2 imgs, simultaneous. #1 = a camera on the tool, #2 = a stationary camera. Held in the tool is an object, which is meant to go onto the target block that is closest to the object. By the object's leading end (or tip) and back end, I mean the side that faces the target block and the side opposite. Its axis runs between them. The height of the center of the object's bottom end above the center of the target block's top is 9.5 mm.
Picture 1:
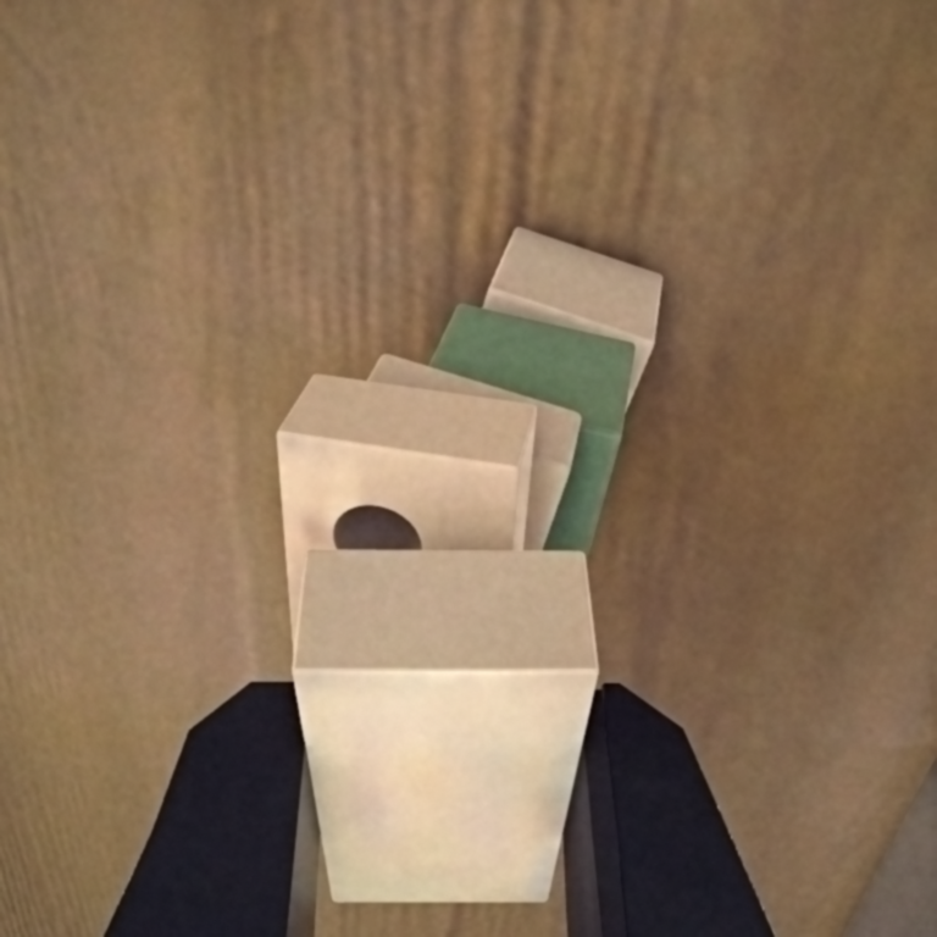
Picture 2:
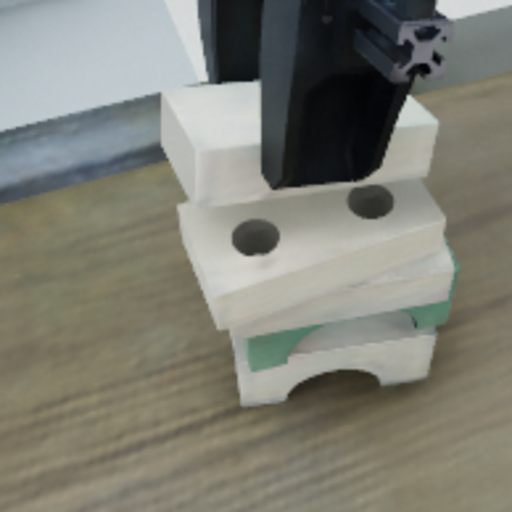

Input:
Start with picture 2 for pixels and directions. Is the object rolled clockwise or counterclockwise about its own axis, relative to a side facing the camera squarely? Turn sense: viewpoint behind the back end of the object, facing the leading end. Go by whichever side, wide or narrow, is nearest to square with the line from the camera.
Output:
Counterclockwise

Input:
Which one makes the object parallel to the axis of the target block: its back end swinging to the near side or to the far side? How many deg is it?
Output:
16° to the near side

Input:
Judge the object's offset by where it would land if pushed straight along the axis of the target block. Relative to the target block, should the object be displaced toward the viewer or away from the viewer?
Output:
Toward the viewer

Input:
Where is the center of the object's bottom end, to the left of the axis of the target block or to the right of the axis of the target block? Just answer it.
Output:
Left

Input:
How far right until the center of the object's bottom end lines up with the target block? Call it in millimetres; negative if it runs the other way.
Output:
4
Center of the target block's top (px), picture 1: [394, 633]
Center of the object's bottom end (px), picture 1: [442, 693]
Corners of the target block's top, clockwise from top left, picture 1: [272, 428], [522, 466], [492, 797], [297, 759]
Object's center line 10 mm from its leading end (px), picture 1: [442, 767]
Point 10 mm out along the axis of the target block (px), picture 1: [374, 687]
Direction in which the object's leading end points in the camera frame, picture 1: [-0.02, -0.73, 0.68]
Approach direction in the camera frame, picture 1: [0.20, -0.56, 0.80]
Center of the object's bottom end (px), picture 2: [294, 161]
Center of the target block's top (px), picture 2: [310, 211]
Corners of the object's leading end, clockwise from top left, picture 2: [160, 145], [374, 121], [430, 178], [194, 211]
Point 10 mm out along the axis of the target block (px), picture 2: [310, 184]
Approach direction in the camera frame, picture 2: [0.03, 0.65, 0.76]
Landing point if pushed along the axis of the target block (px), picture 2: [294, 187]
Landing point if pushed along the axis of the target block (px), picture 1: [458, 641]
